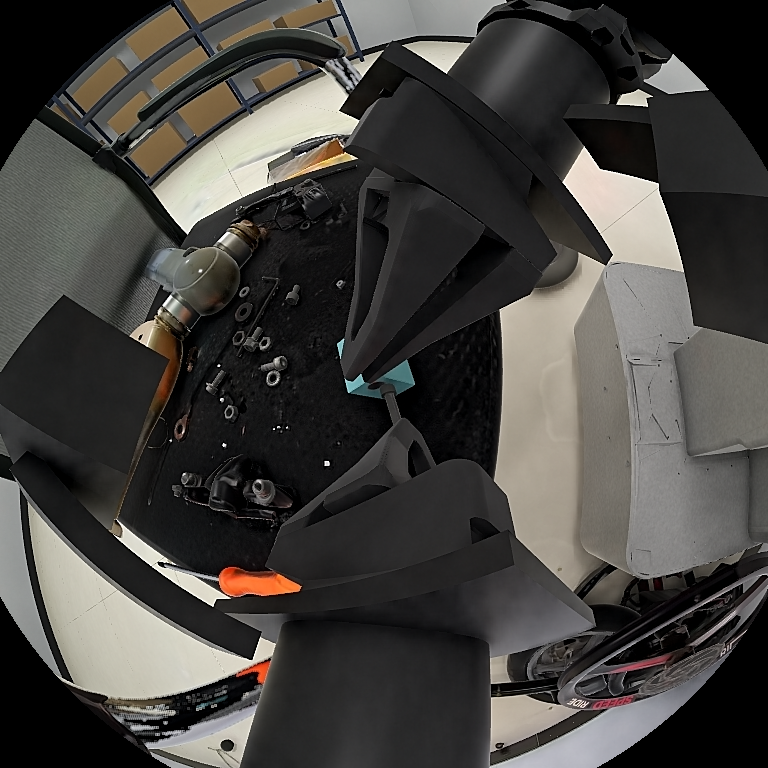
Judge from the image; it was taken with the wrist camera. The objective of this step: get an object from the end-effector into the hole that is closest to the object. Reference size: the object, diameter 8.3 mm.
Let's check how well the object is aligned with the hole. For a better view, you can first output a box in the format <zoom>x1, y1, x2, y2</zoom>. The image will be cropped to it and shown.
<zoom>350, 340, 450, 440</zoom>
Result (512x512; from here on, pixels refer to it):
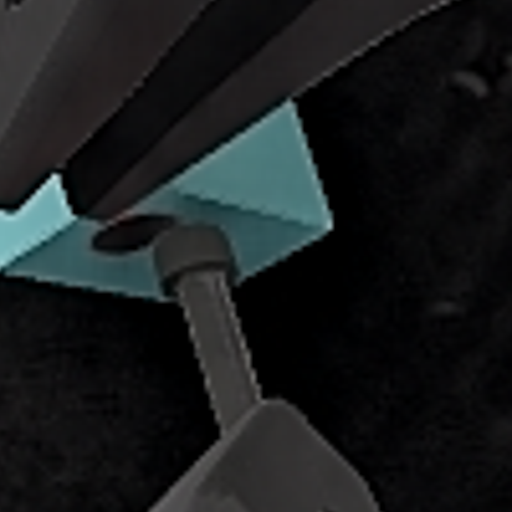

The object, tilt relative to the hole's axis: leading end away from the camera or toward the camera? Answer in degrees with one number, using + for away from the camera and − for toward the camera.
8

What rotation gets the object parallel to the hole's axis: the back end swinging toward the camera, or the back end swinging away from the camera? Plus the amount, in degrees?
8 degrees away

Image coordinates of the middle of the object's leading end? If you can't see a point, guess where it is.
[187, 239]

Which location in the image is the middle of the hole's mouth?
[134, 234]

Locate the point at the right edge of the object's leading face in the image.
[226, 228]

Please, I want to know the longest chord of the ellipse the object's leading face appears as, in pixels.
81

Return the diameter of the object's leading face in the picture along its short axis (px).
40

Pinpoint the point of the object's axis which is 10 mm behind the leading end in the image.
[212, 323]

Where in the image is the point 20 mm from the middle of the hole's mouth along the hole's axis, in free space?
[184, 415]

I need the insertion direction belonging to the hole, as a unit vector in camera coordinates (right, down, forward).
[-0.25, -0.89, 0.38]

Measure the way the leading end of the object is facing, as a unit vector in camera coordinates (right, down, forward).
[-0.24, -0.82, 0.51]

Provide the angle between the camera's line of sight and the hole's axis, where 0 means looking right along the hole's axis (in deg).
67

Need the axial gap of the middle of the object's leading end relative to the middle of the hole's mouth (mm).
2
